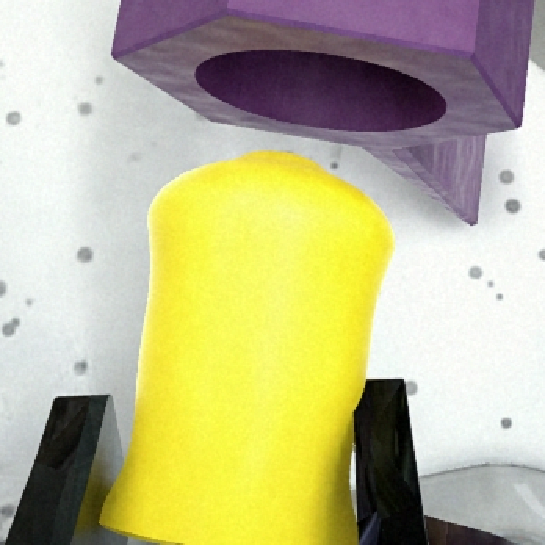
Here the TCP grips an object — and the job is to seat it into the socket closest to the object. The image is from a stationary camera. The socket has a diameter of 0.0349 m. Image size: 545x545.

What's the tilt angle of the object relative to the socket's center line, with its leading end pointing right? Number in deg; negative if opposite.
0

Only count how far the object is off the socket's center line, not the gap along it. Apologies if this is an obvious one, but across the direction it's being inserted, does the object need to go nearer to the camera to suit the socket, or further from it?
further

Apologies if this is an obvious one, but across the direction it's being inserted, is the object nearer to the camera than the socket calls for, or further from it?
nearer
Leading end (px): [282, 156]
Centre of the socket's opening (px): [320, 95]
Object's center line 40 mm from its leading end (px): [240, 458]
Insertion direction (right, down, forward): [0.13, -0.97, 0.19]
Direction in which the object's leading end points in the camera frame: [0.13, -0.97, 0.19]

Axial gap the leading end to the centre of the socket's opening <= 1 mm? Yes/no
No
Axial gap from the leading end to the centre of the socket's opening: 9.8 mm
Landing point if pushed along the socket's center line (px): [292, 87]
